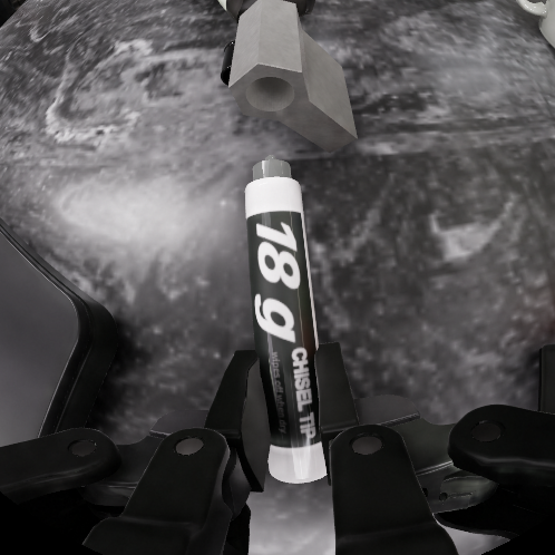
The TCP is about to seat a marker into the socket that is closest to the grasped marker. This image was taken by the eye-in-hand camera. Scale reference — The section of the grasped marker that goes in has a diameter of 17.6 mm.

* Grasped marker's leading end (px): (270, 155)
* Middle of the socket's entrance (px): (270, 95)
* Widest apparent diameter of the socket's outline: 49 px
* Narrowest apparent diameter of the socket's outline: 34 px
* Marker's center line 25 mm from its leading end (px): (276, 229)
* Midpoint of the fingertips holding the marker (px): (290, 376)
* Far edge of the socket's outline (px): (270, 111)
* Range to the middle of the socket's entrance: 12.2 cm
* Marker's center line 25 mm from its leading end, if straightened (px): (270, 226)
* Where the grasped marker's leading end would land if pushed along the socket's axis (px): (270, 98)

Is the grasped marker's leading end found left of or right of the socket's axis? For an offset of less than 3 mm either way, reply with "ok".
ok

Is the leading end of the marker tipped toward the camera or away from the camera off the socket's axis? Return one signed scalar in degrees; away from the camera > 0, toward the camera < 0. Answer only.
-8

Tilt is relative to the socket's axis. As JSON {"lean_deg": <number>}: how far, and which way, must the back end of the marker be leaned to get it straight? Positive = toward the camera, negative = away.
{"lean_deg": 8}

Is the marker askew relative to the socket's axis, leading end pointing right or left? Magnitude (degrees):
4° left

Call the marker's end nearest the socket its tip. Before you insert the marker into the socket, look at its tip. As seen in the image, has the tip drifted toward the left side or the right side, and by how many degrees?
The left side, 4 degrees

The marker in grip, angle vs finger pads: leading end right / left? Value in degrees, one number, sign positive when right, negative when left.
0

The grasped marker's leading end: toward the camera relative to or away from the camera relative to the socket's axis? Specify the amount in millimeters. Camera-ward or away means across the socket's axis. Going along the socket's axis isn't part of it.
1.8 mm away

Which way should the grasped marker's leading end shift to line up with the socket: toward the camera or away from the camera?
Toward
